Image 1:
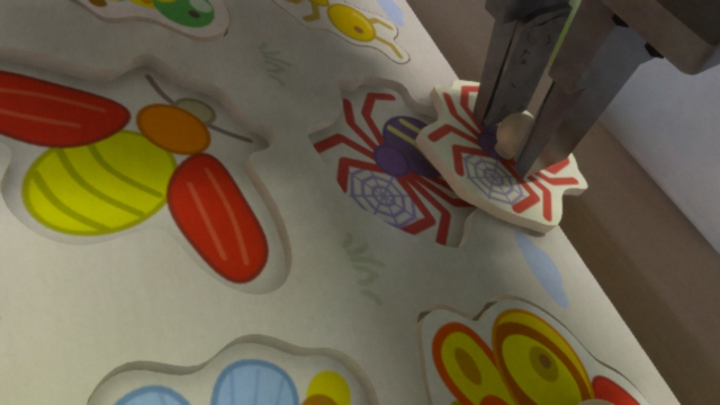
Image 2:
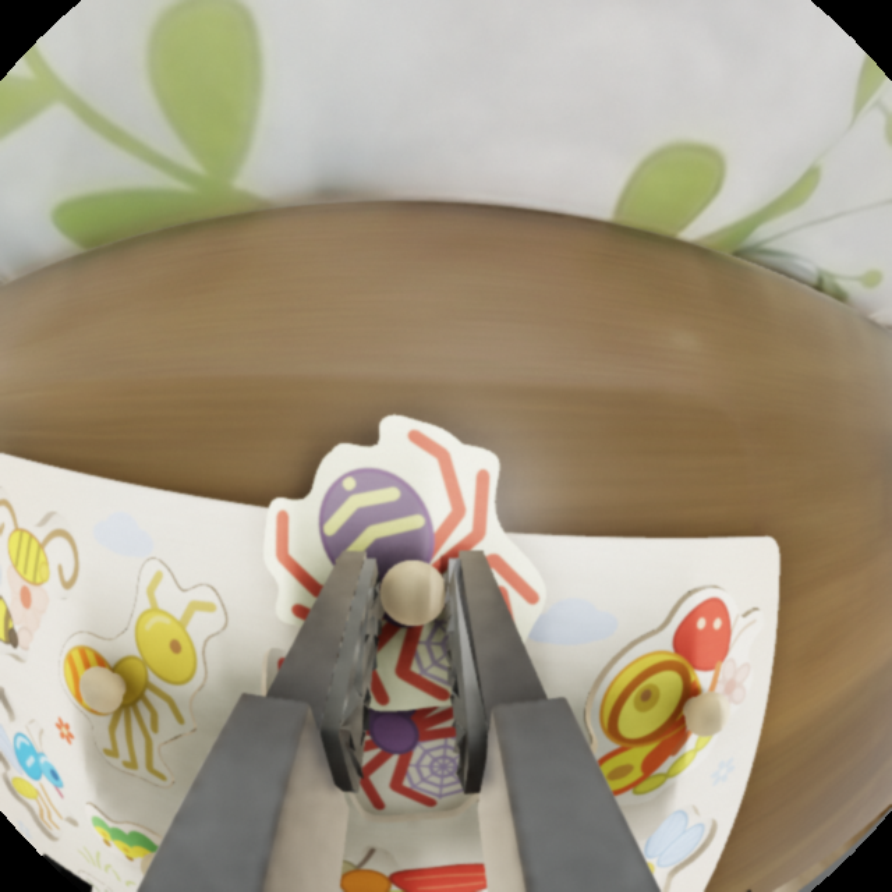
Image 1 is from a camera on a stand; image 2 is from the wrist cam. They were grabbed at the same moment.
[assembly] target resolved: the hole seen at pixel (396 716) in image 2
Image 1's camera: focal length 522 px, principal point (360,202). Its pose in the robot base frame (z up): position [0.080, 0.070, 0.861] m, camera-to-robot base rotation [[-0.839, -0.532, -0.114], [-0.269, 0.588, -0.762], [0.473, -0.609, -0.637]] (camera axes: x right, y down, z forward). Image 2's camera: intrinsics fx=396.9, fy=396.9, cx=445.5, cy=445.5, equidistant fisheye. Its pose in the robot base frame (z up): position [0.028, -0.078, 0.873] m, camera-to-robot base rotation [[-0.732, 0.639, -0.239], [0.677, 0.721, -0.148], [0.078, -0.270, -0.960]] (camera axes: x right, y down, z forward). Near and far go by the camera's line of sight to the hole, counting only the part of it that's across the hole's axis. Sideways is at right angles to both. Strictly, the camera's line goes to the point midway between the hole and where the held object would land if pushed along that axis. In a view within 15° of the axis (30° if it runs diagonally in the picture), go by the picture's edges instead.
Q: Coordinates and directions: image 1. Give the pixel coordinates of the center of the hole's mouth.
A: (415,154)
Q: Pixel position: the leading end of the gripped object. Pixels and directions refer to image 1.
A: (501,154)
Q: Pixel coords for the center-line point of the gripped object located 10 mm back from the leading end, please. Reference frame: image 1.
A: (520,131)
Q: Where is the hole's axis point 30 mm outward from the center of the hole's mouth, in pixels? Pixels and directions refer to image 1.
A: (482,71)
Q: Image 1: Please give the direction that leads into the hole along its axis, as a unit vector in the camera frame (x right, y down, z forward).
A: [-0.47, 0.61, 0.64]
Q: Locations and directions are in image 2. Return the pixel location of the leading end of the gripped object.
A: (406,568)
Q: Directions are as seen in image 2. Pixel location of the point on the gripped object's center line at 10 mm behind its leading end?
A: (404,572)
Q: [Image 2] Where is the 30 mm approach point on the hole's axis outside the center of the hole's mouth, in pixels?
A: (390,783)
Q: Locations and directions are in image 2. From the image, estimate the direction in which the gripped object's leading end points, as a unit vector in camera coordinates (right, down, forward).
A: [-0.05, 0.21, 0.98]
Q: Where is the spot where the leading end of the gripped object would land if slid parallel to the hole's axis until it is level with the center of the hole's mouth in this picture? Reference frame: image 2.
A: (406,567)
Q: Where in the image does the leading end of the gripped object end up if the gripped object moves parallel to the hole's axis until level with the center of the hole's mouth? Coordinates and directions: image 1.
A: (496,158)
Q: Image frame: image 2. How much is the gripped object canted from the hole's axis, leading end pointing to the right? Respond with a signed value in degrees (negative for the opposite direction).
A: +1.4
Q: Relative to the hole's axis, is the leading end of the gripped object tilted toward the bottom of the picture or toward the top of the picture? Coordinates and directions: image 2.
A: Up
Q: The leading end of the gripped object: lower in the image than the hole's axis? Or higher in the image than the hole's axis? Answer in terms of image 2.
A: Higher
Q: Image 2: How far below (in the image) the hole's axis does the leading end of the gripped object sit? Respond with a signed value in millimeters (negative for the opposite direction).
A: -35
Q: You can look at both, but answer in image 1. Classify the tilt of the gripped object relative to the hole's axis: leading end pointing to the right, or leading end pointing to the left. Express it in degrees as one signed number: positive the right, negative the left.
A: +2.8
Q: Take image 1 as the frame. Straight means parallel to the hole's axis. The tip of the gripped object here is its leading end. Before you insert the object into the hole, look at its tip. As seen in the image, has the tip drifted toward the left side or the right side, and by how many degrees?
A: The right side, 2.8 degrees
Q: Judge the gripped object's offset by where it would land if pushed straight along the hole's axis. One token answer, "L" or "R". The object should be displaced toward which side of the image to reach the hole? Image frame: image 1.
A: L
